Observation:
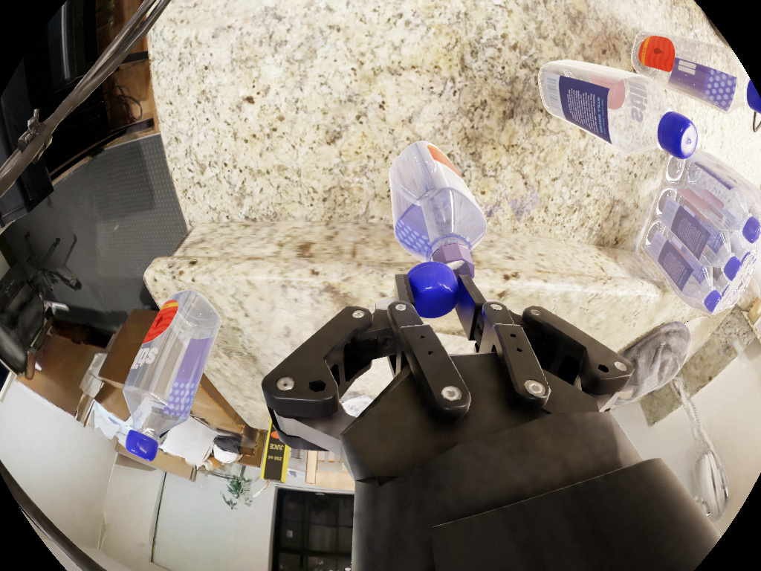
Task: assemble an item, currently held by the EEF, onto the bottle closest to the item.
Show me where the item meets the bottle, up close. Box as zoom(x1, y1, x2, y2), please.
zoom(320, 180, 490, 350)
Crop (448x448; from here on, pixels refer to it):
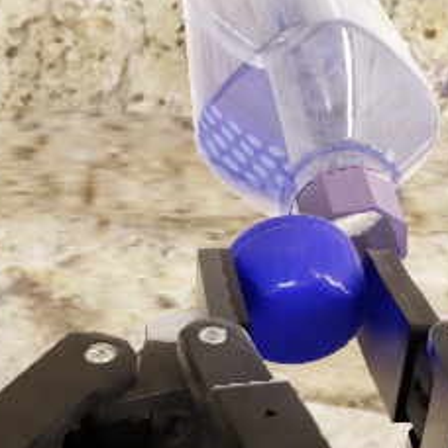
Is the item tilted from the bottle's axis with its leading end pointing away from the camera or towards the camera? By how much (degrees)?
0°
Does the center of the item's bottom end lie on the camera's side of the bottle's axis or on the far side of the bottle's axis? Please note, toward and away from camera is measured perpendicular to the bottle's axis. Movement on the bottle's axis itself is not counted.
camera's side
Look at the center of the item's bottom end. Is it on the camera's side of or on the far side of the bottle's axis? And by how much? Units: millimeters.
camera's side, 6 mm
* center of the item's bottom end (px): (288, 262)
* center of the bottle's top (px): (357, 249)
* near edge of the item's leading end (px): (273, 213)
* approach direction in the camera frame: [-0.01, -0.69, 0.72]
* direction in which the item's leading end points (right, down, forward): [-0.01, -0.69, 0.72]
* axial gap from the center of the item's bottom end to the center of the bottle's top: 5 mm
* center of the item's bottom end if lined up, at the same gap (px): (361, 263)
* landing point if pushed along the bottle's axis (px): (285, 248)
